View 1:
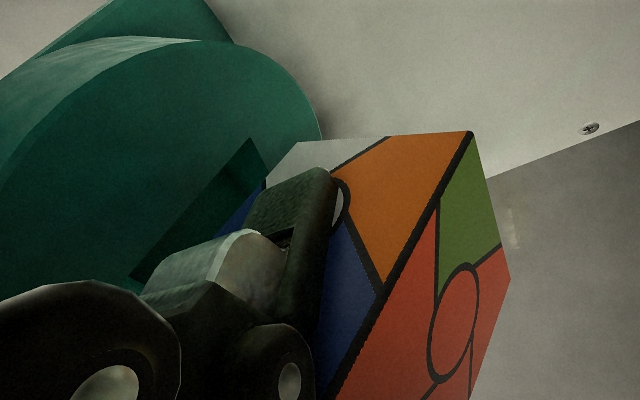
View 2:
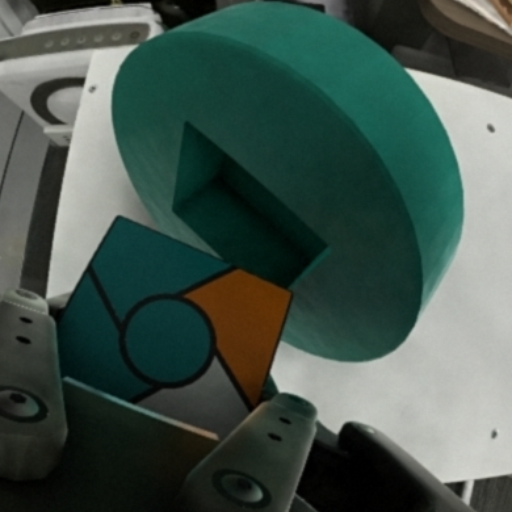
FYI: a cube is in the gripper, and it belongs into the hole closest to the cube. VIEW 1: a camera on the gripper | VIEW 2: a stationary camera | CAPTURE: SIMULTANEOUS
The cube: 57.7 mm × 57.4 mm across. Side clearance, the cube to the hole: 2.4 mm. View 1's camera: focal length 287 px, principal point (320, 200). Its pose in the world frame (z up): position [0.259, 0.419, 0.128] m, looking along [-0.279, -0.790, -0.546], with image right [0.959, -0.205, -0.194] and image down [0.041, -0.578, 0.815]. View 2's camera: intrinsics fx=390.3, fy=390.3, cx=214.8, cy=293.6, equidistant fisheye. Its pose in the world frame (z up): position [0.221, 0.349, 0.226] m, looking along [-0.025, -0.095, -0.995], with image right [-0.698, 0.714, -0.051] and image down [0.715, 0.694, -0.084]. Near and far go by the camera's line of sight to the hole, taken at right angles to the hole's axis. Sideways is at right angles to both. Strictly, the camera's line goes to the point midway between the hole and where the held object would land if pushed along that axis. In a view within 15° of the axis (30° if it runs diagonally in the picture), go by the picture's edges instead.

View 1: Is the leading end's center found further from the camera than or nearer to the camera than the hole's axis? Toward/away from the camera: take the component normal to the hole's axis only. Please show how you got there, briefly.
View 1: leading end at (293, 254), hole at (236, 243)
View 2: leading end at (190, 287), hole at (235, 225)
Let g be the gap along the axis, d the offset away from view 1's camera, and s the offset downward in view 1
s ≈ -5.4 mm
In view 1 it looks 19.9 mm out along the axis: 0.8 g + 0.61 d + 0.02 s = 19.9
In view 2 it looks 6.0 mm across the axis (down is positive): -0.9 d - 0.43 s = 6.0
Solving: g = 28.1 mm, d = -4.1 mm
=> nearer

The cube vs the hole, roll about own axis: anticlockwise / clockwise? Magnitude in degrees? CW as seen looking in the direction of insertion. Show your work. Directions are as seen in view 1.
Across its leading end, its midline runs from (241, 327) to (335, 196)
Matched to the hole, that would run from (242, 327) to (335, 196)
So it's rolled about 1° clockwise
=> clockwise, 1 degree

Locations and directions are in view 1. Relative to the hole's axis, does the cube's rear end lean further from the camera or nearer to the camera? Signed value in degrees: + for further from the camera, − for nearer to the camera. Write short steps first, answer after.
If it were straight, the cube would be seen about 64° from end-on
It's seen about 41° from end-on
Its rear end leans 64 - 41 = 23° nearer to the camera, so its leading end points further from the camera
=> -23
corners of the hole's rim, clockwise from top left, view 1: (250, 136), (295, 222), (224, 333), (119, 285)
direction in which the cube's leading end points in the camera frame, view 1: [-0.67, -0.11, 0.74]
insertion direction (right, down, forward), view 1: [-0.86, -0.29, 0.43]
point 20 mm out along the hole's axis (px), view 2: (197, 258)
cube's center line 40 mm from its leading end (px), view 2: (145, 391)
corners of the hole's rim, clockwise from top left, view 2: (185, 119), (332, 249), (271, 305), (171, 210)
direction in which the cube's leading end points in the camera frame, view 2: [0.34, -0.84, 0.42]
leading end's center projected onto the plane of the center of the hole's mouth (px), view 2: (242, 239)
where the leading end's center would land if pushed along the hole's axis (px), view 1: (236, 229)

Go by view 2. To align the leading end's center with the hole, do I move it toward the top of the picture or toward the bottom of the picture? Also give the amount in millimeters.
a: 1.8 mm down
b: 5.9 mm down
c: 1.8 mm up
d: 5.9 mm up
d

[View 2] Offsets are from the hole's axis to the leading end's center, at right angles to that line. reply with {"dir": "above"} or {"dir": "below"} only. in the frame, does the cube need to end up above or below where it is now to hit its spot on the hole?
{"dir": "above"}

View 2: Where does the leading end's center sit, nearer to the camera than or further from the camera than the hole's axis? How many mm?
further, 3.2 mm
